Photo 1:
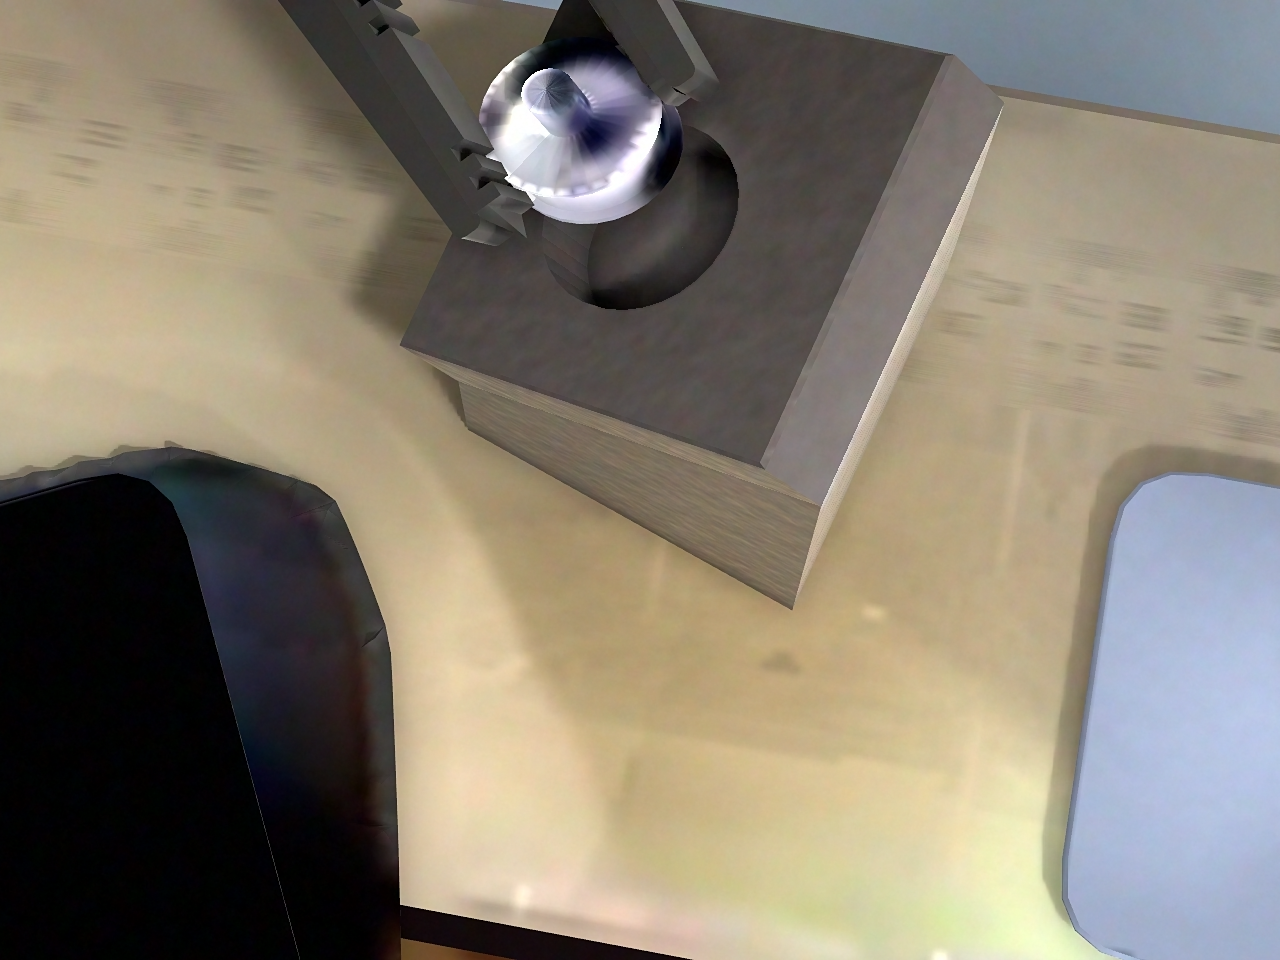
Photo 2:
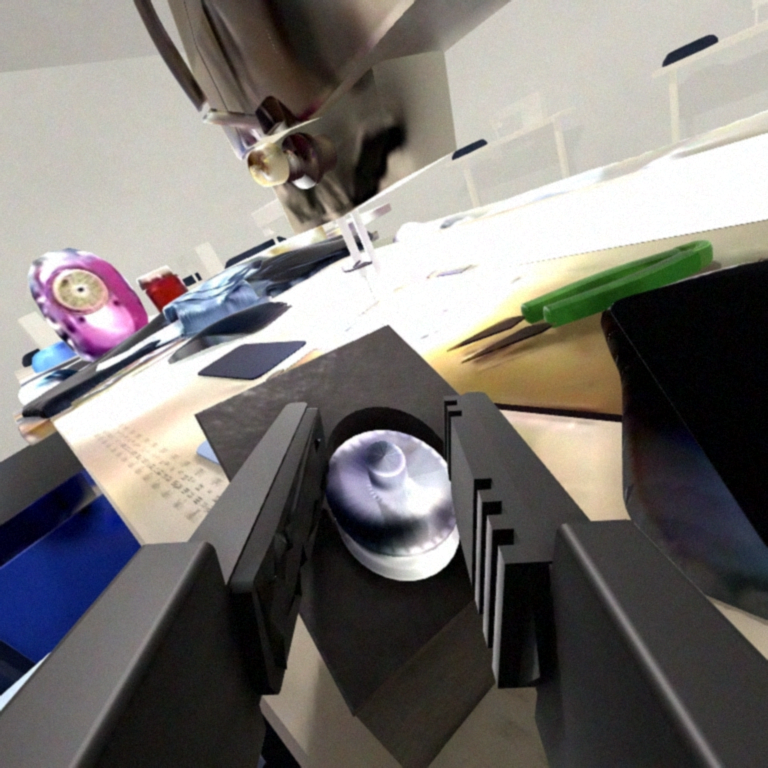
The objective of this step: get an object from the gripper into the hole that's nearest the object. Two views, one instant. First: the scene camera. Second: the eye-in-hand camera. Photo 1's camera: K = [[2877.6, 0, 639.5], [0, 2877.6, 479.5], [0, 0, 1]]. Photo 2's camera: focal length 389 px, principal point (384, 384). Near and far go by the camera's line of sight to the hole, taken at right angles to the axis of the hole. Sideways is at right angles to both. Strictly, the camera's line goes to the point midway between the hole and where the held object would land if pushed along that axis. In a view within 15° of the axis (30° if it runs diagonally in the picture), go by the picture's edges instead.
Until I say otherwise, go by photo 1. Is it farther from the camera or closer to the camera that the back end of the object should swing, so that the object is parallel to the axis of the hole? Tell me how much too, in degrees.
farther, 9.4 degrees
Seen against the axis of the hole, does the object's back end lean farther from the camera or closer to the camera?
closer
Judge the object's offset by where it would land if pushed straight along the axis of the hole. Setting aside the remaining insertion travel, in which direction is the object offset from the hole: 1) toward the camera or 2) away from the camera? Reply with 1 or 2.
2
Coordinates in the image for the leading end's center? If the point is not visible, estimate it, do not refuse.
(593, 145)
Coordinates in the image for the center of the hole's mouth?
(638, 214)
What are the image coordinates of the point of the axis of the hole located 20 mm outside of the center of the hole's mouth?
(542, 143)
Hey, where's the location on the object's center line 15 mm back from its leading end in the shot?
(540, 91)
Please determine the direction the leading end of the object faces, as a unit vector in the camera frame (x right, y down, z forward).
[0.40, 0.33, 0.85]
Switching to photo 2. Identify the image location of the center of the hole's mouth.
(391, 463)
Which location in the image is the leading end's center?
(395, 513)
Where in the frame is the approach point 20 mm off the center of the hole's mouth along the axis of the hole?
(400, 408)
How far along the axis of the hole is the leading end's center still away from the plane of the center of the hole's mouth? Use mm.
2.5 mm
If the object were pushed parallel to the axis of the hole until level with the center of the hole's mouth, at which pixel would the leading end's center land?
(394, 517)
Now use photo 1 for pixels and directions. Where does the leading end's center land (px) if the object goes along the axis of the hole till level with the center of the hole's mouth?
(605, 154)
